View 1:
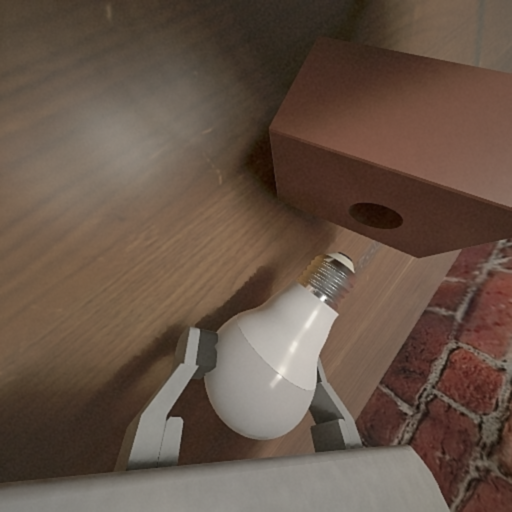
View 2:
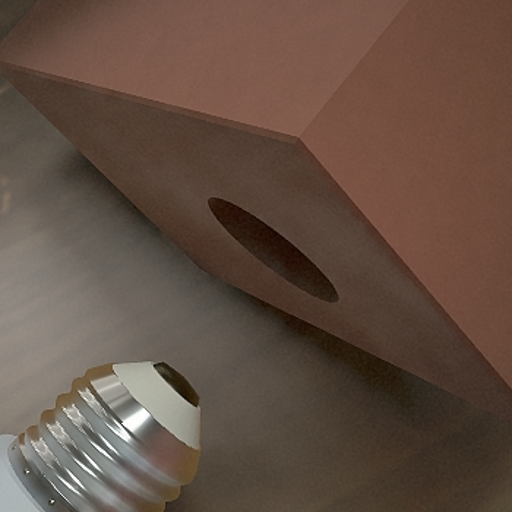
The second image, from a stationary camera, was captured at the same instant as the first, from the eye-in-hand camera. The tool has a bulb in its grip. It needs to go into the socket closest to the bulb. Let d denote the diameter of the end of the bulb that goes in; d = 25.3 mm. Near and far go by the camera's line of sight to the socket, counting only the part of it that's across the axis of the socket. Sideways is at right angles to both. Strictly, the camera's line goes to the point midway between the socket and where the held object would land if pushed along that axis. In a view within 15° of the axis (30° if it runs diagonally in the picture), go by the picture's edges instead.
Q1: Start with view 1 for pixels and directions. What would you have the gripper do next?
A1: Swing the bulb's tail end 11° right, pivoting on its leading end. Shift the bulb 4.0 mm right and 3.5 mm closer to the camera. Then push it straight in.
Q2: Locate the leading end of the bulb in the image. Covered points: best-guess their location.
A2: [345, 255]
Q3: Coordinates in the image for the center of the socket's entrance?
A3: [373, 216]
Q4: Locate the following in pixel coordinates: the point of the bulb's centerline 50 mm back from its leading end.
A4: [289, 327]
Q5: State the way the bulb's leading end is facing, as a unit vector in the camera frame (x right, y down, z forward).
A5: [0.62, -0.79, -0.01]
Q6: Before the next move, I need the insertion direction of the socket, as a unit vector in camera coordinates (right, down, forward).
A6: [0.46, -0.89, 0.06]
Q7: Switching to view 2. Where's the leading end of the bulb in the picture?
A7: [184, 376]
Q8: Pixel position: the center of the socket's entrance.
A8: [272, 250]
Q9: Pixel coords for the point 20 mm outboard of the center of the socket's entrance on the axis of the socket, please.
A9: [195, 348]
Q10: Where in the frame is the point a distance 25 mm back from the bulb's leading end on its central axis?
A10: [77, 488]
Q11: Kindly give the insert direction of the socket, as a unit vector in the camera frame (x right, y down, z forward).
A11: [0.62, -0.77, 0.16]
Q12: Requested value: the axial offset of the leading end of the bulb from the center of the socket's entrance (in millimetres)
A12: 24.3 mm
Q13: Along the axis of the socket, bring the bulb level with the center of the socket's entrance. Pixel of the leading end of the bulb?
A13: [275, 261]
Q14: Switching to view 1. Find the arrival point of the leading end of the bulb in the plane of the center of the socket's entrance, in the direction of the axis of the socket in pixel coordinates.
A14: [364, 217]
